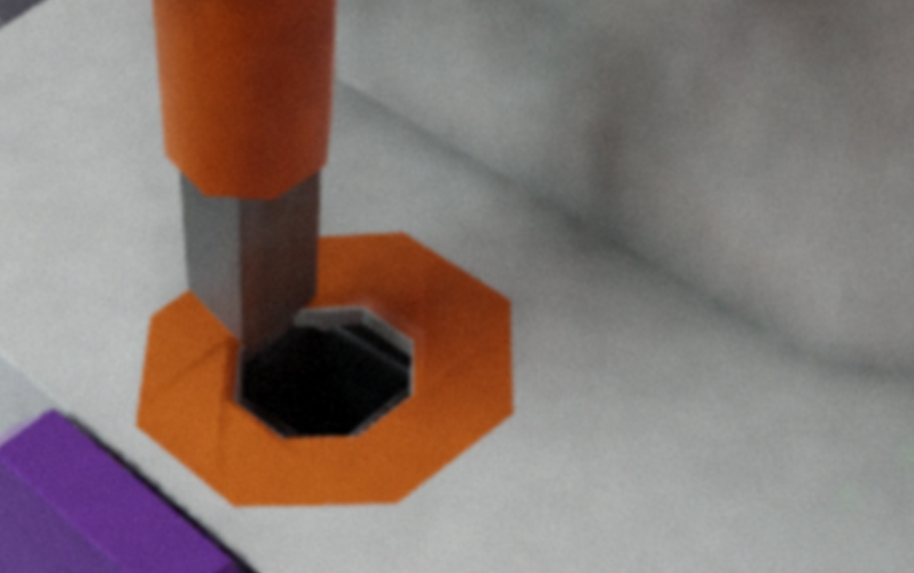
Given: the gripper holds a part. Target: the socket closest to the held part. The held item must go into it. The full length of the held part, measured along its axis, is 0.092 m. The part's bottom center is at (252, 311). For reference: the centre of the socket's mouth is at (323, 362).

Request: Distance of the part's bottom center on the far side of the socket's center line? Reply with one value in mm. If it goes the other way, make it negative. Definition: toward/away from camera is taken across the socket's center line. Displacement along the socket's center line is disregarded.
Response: 2
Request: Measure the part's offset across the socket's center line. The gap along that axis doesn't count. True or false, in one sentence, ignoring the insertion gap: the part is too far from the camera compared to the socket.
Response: True, it is too far from the camera.
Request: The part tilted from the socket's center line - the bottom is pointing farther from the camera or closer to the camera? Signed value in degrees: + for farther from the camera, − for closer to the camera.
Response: 10
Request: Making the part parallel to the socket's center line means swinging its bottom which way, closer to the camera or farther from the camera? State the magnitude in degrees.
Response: 10 degrees closer
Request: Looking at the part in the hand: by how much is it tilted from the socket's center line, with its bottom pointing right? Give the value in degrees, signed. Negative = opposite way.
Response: -4
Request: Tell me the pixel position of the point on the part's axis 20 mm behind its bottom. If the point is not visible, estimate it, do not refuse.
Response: (249, 155)
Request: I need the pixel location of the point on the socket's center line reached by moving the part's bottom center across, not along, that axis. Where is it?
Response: (318, 320)
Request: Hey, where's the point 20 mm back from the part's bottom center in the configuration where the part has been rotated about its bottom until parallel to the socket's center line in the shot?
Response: (225, 125)
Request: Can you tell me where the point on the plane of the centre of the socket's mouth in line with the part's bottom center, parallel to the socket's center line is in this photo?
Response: (258, 353)
